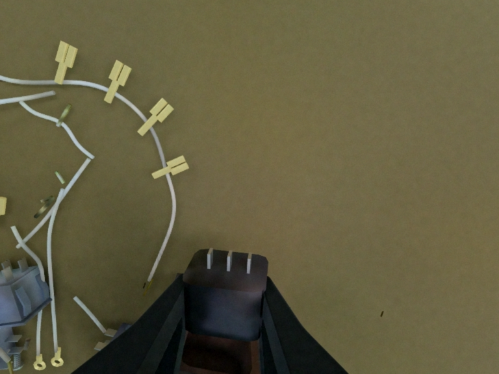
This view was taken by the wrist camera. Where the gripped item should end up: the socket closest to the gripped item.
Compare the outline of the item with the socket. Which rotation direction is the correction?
Counterclockwise
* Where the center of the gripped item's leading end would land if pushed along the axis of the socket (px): (208, 368)
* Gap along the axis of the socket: 27 mm
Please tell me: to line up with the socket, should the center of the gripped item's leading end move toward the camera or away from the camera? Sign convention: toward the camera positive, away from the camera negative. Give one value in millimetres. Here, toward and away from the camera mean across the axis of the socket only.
-12
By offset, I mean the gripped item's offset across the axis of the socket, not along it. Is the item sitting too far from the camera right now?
No
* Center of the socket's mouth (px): (218, 347)
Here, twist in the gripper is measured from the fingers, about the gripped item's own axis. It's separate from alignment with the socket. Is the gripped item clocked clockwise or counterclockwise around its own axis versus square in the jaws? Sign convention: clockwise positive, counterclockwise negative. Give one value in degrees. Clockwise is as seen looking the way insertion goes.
9
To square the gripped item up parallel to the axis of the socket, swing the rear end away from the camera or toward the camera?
Away
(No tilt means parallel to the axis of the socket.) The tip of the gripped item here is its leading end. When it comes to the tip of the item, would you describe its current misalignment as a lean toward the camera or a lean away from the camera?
Away
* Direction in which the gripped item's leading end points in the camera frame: [-0.05, 0.93, 0.35]
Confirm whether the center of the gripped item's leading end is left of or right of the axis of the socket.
Left
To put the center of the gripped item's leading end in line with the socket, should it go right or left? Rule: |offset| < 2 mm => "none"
none
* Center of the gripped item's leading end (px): (226, 314)
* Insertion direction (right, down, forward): [-0.29, 0.92, 0.25]
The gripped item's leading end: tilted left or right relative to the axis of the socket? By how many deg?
13° right
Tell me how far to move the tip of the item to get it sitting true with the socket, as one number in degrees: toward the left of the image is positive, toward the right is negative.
13°
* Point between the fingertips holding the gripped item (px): (224, 286)
